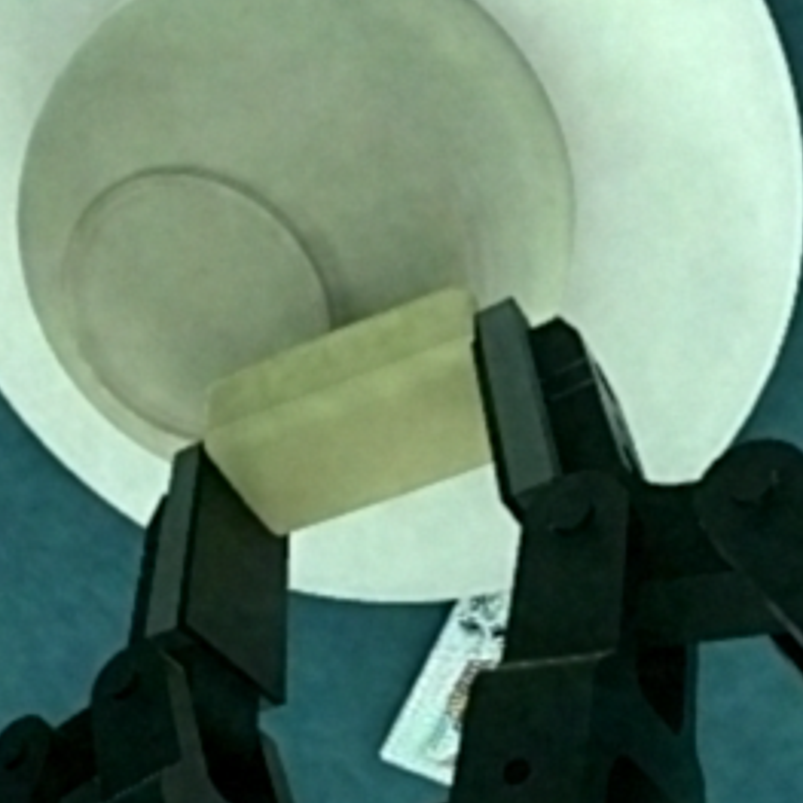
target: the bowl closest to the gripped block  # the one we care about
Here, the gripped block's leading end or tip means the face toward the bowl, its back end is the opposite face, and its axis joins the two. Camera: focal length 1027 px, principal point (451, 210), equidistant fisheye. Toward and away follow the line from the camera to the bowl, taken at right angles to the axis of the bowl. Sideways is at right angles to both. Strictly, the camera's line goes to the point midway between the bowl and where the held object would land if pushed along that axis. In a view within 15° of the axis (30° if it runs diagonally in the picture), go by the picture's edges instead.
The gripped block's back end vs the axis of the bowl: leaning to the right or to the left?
Right

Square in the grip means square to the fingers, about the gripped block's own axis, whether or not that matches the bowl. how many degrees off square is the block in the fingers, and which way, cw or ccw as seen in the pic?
5.8° cw

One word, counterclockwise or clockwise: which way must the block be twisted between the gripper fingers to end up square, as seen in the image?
counterclockwise

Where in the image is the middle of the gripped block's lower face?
(361, 380)

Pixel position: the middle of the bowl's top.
(191, 315)

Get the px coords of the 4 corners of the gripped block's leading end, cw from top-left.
(199, 376), (464, 273), (519, 381), (274, 470)

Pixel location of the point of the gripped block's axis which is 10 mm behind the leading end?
(366, 427)

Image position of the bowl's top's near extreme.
(269, 207)

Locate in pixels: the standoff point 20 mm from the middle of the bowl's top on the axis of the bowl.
(136, 370)

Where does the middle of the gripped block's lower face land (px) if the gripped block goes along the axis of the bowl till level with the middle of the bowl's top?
(374, 358)
